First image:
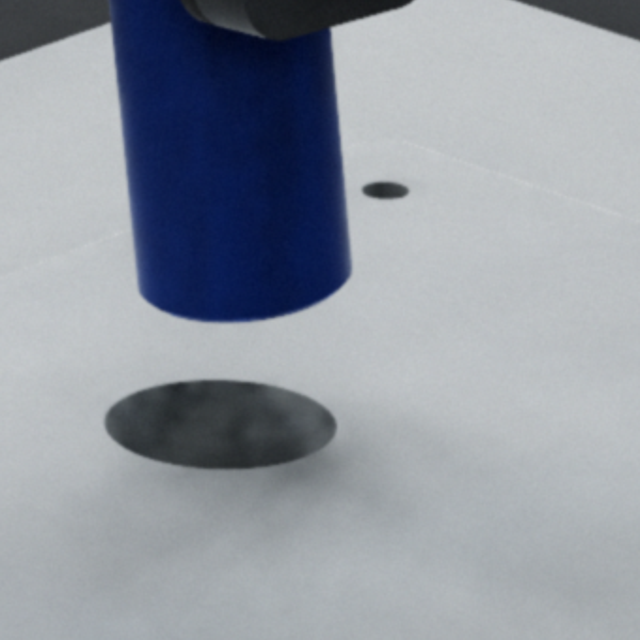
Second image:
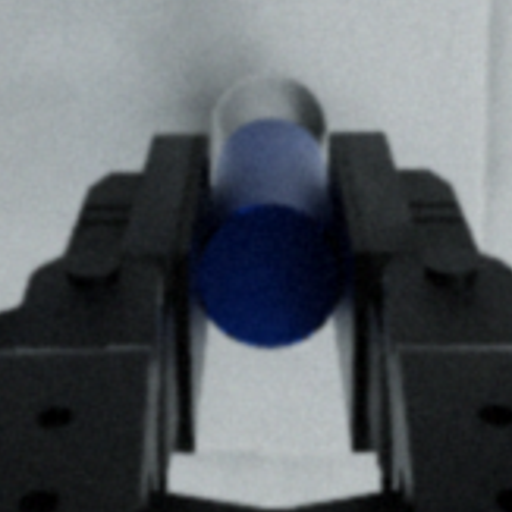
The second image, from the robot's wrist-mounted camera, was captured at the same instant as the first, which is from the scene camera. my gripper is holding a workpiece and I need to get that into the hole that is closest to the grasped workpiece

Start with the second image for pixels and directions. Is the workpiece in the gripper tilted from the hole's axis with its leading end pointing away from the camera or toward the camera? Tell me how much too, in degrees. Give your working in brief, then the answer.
Leading end at (270, 171)
30 mm back along its center line: (269, 228)
If it were straight, that would be at (254, 250)
The difference has a component of 24.2 px toward the camera
At about 7.63 px/mm, that's 24.2 / 7.63 = 3.2 mm
Its back end leans asin(3.2 / 30) = 6° that way, so its leading end points away from the camera
Answer: Away, 6 deg
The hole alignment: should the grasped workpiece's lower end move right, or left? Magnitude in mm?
Left, 1.7 mm
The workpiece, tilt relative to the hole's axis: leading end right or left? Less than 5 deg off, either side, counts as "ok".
ok
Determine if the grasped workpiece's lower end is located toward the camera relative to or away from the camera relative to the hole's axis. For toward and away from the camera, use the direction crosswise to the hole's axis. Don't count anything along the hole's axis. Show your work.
The second image: leading end at (270, 171), hole at (268, 128)
The first image: leading end at (245, 282), hole at (220, 422)
Let g be the gap along the axis, d the offset away from the second image's camera, and s the offset to the right in the second image
s ≈ 1.7 mm
In the second image it looks 6.0 mm out along the axis: 0.3 g + 0.95 d - 0.01 s = 6.0
In the first image it looks 10.6 mm out along the axis: 0.92 g + 0.22 d + 0.31 s = 10.6
Solving: g = 10.2 mm, d = 3.1 mm
Answer: Away
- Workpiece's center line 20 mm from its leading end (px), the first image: (221, 34)
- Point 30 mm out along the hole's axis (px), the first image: (229, 46)
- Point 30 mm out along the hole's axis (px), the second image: (252, 195)
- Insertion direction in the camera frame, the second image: [0.09, -0.21, 0.97]
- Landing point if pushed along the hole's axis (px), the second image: (275, 150)
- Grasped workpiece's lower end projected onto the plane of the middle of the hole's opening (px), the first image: (242, 406)
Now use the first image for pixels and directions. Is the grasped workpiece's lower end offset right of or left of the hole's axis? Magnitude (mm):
Right, 1.6 mm
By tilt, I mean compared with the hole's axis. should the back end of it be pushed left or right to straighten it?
right
